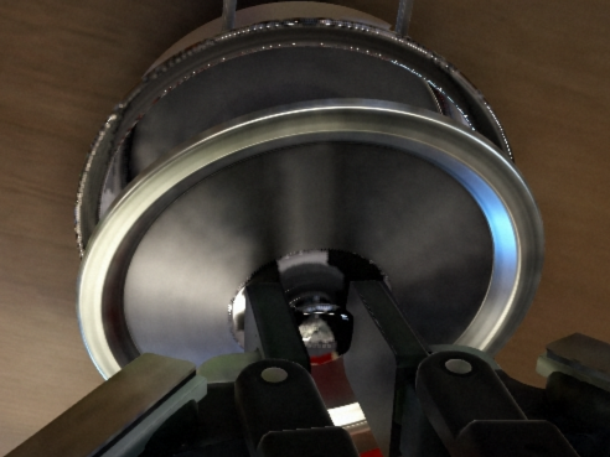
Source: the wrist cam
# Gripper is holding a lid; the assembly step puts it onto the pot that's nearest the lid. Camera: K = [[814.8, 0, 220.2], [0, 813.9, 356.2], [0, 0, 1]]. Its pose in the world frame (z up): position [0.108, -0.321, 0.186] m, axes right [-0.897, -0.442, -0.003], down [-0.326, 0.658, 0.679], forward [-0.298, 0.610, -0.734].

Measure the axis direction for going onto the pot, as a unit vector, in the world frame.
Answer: [0.00, 0.00, -1.00]
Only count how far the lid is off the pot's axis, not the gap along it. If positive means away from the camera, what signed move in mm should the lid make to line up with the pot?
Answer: -4.1 mm
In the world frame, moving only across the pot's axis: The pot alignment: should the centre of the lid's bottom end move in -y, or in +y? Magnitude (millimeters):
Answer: -y, 2.4 mm
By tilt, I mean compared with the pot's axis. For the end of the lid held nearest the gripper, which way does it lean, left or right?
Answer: right
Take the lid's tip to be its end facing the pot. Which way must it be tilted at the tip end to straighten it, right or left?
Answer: right
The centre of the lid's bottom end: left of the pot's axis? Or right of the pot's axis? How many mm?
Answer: right, 1.6 mm
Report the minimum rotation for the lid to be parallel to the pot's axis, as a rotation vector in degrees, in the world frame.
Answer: [3, 7, 0]
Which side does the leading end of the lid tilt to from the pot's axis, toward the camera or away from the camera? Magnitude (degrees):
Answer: toward, 6°
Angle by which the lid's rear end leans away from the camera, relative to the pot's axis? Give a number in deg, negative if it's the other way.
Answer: 6
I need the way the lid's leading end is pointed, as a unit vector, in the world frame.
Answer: [0.12, -0.05, -0.99]
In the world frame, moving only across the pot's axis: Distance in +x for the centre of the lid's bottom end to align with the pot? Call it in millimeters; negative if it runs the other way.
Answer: 3.7
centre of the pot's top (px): (293, 241)
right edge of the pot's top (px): (519, 211)
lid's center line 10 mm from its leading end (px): (315, 332)
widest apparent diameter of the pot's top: 447 px
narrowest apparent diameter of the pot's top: 371 px
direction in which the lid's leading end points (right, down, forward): [-0.08, -0.74, 0.66]
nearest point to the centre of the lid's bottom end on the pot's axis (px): (298, 285)
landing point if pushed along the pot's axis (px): (302, 254)
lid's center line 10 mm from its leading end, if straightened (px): (311, 329)
